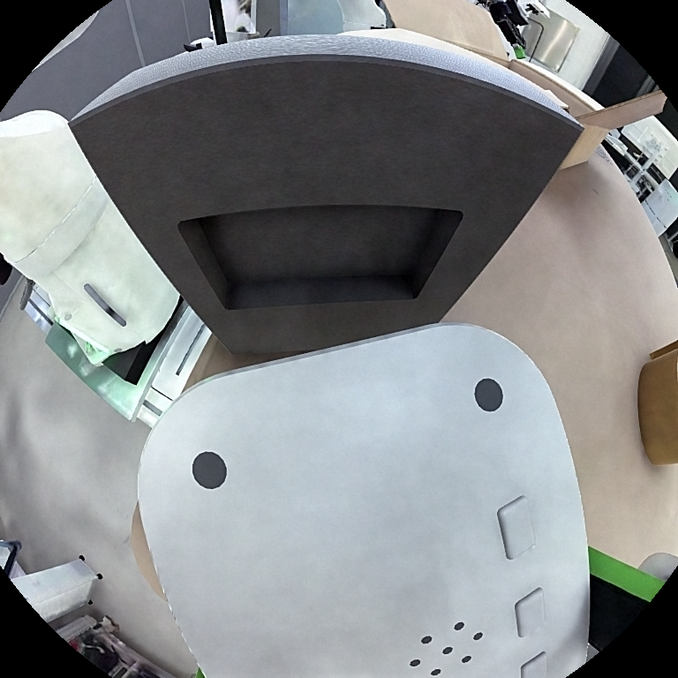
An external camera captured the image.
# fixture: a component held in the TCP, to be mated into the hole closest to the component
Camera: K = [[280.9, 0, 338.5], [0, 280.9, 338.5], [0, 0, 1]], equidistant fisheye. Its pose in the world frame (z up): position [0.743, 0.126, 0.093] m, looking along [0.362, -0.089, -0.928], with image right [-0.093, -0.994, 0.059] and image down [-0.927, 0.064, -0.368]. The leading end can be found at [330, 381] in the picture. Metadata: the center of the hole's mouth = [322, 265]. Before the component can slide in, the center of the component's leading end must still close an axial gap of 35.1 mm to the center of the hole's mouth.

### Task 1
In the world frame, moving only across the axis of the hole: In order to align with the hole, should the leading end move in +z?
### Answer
no
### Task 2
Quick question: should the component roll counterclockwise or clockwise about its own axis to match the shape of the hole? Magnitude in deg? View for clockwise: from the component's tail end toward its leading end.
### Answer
clockwise, 1°
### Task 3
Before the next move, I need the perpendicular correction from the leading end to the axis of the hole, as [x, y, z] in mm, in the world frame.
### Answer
[0.0, -0.6, -4.1]
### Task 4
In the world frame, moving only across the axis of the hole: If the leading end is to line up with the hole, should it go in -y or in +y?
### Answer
-y
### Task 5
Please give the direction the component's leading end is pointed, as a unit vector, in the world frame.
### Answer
[0.99, 0.16, -0.04]
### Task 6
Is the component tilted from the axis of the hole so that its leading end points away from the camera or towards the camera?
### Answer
away
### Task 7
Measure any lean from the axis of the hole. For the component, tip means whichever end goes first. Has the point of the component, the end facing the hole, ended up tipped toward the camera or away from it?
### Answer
Away from it
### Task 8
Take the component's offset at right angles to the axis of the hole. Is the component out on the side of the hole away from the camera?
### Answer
No
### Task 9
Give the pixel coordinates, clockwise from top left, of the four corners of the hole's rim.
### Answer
[174, 222], [466, 211], [415, 299], [225, 310]
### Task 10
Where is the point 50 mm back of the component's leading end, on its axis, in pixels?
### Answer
[388, 585]
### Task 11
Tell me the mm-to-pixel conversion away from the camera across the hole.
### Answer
2.0
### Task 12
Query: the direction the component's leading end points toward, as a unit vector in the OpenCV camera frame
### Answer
[-0.26, -0.89, 0.38]
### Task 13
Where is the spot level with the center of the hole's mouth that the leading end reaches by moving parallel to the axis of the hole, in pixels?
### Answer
[320, 256]
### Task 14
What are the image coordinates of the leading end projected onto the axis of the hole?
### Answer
[332, 384]
